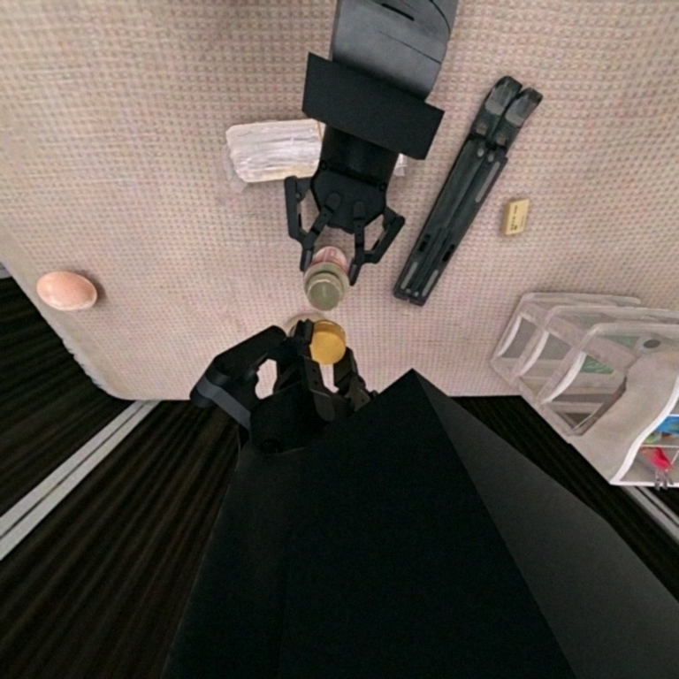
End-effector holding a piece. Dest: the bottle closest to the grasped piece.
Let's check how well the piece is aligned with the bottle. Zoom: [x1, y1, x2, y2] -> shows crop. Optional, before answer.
[240, 250, 380, 390]
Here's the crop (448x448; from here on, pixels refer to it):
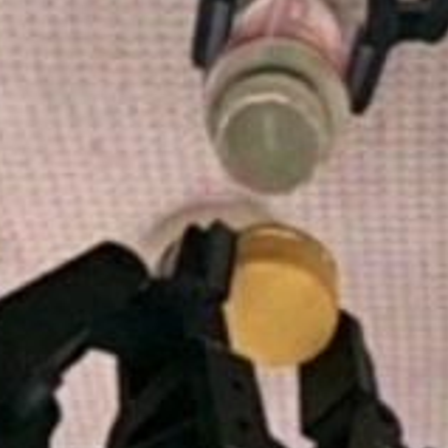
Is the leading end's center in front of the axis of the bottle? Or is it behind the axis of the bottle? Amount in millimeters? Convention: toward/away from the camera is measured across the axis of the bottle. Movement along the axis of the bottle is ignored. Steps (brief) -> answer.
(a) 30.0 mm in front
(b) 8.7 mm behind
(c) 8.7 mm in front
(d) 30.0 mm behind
Leading end at [272, 281], bottle at [269, 149]
Gap along the axis ≈ 28.2 mm
Pushed straight on, it lands at [278, 238]
Its miss has a component of 86.2 px away from the viewer
Scale that way ≈ 2.87 px/mm
Offset = 86.2 / 2.87 = 30.0 mm
Answer: d
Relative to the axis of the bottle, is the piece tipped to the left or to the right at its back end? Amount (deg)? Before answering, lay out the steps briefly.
Leading end at [272, 281]
10 mm back along its center line: [270, 301]
If it were straight, that would be at [270, 298]
The difference has a component of 0.1 px to the left
At about 3.48 px/mm, that's 0.1 / 3.48 = 0.0 mm
Its back end leans asin(0.0 / 10) = 0° that way
Answer: 0°
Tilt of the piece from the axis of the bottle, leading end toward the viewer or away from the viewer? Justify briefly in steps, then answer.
Leading end at [272, 281]
10 mm back along its center line: [270, 301]
If it were straight, that would be at [270, 298]
The difference has a component of 3.0 px away from the viewer
At about 2.96 px/mm, that's 3.0 / 2.96 = 1.0 mm
Its back end leans asin(1.0 / 10) = 6° that way, so its leading end points toward the viewer
Answer: toward
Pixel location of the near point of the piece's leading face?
[282, 224]
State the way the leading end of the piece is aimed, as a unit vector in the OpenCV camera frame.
[0.03, -0.59, 0.80]
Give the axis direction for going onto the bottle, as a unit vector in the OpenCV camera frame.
[0.01, -0.51, 0.86]
